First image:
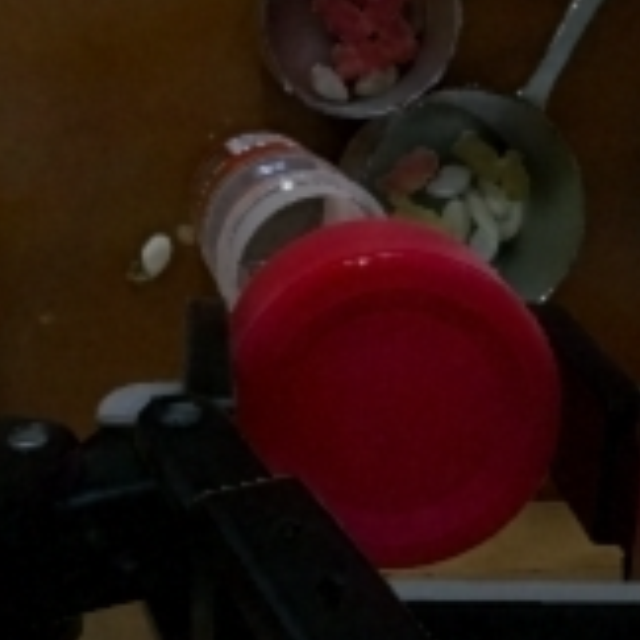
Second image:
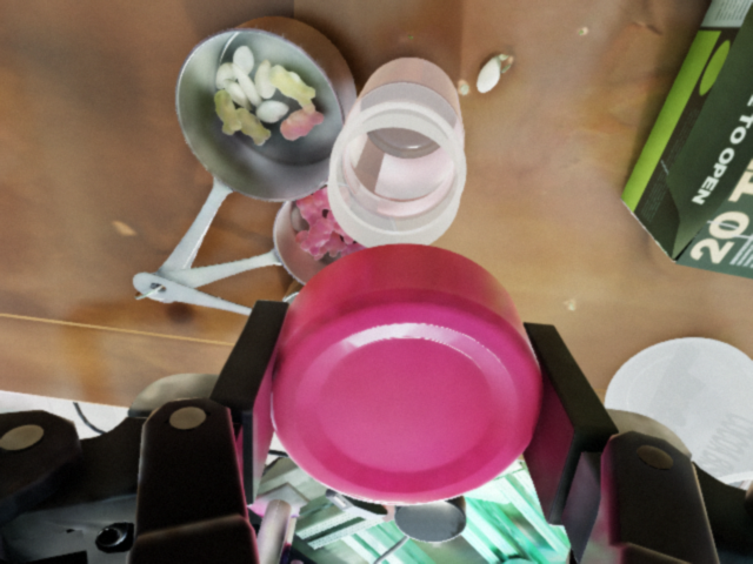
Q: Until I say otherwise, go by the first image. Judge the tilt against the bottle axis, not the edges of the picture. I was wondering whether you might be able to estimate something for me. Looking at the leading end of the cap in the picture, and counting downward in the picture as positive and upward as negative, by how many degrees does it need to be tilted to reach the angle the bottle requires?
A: +3°

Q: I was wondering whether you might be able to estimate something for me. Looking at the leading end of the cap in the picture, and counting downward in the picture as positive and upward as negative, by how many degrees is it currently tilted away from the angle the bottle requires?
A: -3°

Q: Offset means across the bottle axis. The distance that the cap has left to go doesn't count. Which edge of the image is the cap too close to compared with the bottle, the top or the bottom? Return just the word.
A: top

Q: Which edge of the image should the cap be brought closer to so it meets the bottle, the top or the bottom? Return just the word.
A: bottom

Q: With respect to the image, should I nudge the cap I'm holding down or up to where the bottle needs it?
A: down

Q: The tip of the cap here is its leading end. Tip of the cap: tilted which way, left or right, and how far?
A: 5° to the right

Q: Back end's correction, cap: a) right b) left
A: a

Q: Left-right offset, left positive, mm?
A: 7.7 mm

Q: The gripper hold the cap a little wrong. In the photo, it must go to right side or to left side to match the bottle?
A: Right side

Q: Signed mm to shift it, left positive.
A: -7.7 mm
